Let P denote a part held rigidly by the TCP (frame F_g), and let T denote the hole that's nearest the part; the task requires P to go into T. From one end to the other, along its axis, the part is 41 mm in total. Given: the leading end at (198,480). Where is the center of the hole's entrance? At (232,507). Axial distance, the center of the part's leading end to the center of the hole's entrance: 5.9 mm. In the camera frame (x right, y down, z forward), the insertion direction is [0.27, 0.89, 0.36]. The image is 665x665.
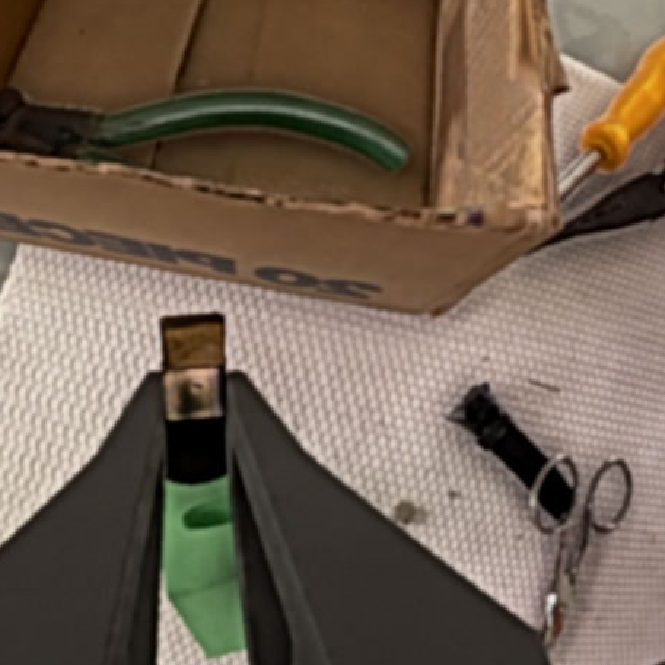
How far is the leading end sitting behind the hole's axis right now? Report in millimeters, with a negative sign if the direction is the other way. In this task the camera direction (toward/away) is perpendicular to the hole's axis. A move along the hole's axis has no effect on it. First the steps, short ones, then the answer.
Leading end at (198,480), hole at (232,507)
Gap along the axis ≈ 5.9 mm
Pushed straight in, it lands at (206,497)
Its miss has a component of 19.1 px away from the viewer
Scale that way ≈ 3.13 px/mm
Offset = 19.1 / 3.13 = 6.1 mm
Answer: 6.1
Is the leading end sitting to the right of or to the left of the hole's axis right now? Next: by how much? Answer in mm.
4.6 mm left
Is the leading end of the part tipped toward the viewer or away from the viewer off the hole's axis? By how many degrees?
5° away
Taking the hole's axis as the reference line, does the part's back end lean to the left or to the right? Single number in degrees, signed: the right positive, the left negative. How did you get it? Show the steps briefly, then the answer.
Leading end at (198,480)
30 mm back along its center line: (194,367)
If it were straight, that would be at (153,370)
The difference has a component of 38.9 px to the right
At about 5.3 px/mm, that's 38.9 / 5.3 = 7.3 mm
Its back end leans asin(7.3 / 30) = 14° that way, so its leading end points to the left
Answer: 14
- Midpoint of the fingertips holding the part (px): (195,393)
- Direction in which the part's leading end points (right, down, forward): [0.01, 0.92, 0.39]
